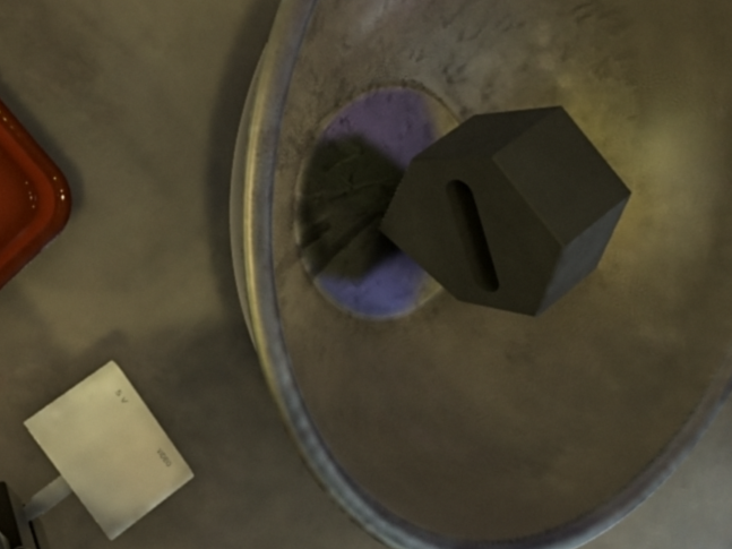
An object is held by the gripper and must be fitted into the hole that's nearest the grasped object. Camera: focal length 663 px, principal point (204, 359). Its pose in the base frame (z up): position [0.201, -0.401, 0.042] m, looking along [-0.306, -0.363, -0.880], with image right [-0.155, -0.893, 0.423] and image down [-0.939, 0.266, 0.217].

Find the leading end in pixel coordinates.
(153, 419)
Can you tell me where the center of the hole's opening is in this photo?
(472, 238)
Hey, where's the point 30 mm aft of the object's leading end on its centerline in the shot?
(56, 491)
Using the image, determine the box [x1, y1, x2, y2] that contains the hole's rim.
[446, 179, 498, 291]
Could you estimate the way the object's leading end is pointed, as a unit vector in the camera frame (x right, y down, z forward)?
[0.79, -0.58, 0.22]
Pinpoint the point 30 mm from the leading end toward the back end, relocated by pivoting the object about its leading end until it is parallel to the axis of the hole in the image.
(55, 491)
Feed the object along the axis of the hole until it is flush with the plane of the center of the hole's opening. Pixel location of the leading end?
(447, 203)
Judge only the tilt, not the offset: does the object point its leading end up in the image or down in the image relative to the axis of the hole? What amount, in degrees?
0 deg
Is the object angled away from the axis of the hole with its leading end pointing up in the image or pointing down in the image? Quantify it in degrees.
0 deg
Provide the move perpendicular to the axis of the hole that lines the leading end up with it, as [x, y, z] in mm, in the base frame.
[-10.8, -3.9, 5.6]
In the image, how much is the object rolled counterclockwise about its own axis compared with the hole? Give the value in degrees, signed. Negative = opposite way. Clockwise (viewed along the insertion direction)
16
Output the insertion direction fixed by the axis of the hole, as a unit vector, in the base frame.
[0.34, -0.94, 0.00]
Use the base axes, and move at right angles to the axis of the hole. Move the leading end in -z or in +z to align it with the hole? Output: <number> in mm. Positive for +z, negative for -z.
5.6
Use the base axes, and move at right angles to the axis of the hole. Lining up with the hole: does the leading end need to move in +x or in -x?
-x
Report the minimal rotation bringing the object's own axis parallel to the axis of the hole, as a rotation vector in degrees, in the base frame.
[1, 0, -1]
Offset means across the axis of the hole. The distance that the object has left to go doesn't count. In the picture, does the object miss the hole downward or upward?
It misses upward in the picture.
